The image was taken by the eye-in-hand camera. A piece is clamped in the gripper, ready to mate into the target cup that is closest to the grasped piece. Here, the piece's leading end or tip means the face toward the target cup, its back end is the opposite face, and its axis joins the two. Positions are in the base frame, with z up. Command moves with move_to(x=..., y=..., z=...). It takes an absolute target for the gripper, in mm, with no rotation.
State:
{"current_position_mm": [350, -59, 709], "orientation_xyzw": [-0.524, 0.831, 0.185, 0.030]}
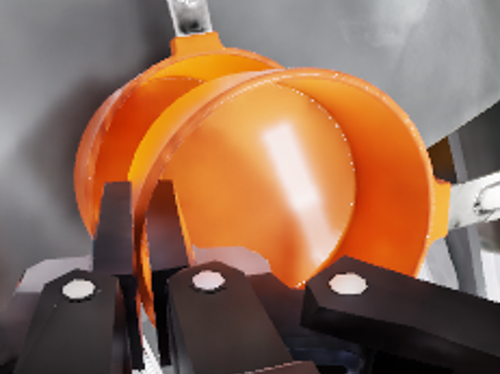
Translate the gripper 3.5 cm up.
move_to(x=350, y=-59, z=744)
